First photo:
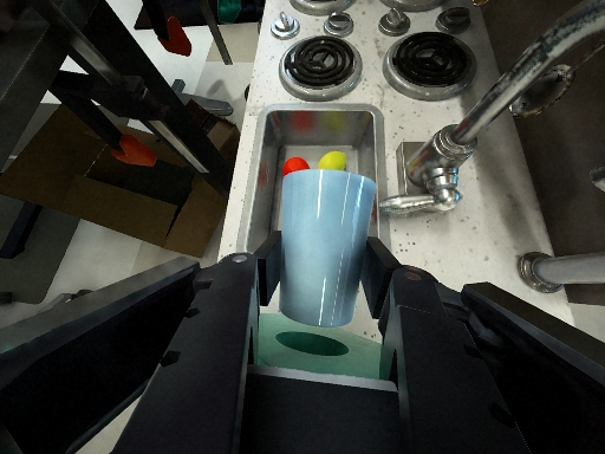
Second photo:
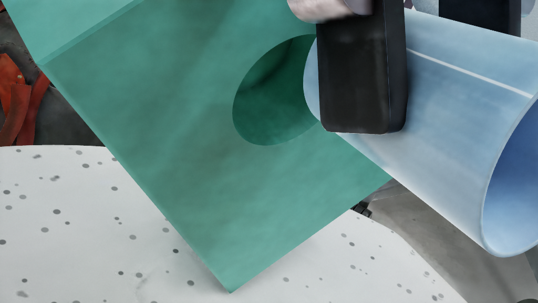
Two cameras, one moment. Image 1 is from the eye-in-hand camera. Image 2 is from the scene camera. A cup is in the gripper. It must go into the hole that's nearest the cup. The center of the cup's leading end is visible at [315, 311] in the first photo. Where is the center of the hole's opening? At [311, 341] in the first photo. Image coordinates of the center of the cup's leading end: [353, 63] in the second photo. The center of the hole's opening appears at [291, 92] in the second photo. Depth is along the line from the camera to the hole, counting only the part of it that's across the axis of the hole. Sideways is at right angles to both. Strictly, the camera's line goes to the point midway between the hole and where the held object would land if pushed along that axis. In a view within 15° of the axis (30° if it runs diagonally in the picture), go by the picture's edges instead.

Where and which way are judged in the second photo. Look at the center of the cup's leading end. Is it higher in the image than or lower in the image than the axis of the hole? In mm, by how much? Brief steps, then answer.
Leading end at [353, 63], hole at [291, 92]
Gap along the axis ≈ 19.8 mm
Pushed straight in, it lands at [315, 29]
Its miss has a component of 62.1 px toward the top of the picture
Scale that way ≈ 3.17 px/mm
Offset = 62.1 / 3.17 = 19.6 mm
Answer: Higher, 19.6 mm

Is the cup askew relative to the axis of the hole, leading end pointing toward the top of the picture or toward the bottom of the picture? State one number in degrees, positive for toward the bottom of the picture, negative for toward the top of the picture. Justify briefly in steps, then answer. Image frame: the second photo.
Leading end at [353, 63]
50 mm back along its center line: [494, 133]
If it were straight, that would be at [472, 173]
The difference has a component of 41.9 px toward the top of the picture
At about 4.26 px/mm, that's 41.9 / 4.26 = 9.8 mm
Its rear end leans asin(9.8 / 50) = 11° that way, so its leading end points toward the bottom of the picture
Answer: 11

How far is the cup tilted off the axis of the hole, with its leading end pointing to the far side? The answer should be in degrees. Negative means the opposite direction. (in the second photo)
6

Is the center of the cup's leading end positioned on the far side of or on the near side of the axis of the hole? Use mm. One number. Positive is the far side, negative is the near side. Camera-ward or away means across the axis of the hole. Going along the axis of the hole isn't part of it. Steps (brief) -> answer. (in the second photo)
The second photo: leading end at [353, 63], hole at [291, 92]
The first photo: leading end at [315, 311], hole at [311, 341]
Let g be the gap along the axis, d the offset away from the second photo's camera, and s the offset downward in the second photo
s ≈ -19.6 mm
In the second photo it looks 6.3 mm out along the axis: 0.77 g + 0.64 d + 0.04 s = 6.3
In the first photo it looks 0.1 mm across the axis (right is positive): -0.84 d + 0.54 s = 0.1
Solving: g = 19.8 mm, d = -12.7 mm
Answer: -12.7
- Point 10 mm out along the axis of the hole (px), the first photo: [313, 323]
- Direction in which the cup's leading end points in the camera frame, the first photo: [-0.11, 0.99, -0.06]
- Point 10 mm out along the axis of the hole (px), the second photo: [307, 110]
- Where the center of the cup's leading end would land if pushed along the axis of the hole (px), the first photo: [310, 354]

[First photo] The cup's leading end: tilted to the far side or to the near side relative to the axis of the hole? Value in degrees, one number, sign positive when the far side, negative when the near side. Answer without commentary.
13

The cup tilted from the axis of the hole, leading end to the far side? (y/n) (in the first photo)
Yes
